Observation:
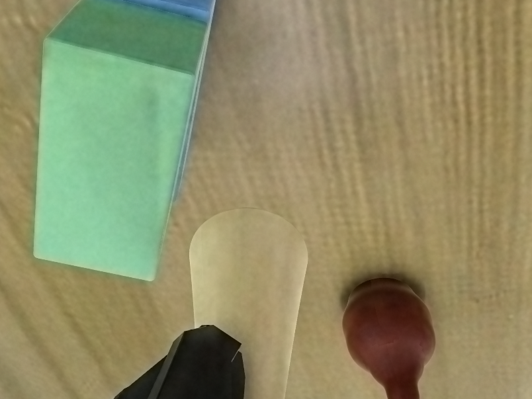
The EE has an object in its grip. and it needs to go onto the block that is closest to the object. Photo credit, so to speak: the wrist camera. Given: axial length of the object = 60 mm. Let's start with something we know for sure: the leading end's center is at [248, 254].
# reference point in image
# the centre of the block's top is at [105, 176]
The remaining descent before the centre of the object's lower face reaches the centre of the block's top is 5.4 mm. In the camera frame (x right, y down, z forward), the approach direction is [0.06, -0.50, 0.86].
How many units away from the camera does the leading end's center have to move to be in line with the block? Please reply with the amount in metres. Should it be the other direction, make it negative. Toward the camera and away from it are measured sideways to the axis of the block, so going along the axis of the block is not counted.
-0.0087
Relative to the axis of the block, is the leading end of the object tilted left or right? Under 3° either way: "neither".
neither
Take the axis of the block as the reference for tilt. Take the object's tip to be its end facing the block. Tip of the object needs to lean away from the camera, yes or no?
No
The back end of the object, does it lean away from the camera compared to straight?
No
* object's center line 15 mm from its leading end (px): [245, 305]
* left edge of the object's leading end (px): [190, 242]
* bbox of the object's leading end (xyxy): [190, 205, 307, 299]
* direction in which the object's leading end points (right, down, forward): [0.07, -0.43, 0.90]
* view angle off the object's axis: 39°
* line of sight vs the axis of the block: 39°
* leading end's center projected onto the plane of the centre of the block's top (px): [248, 237]
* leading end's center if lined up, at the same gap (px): [98, 192]
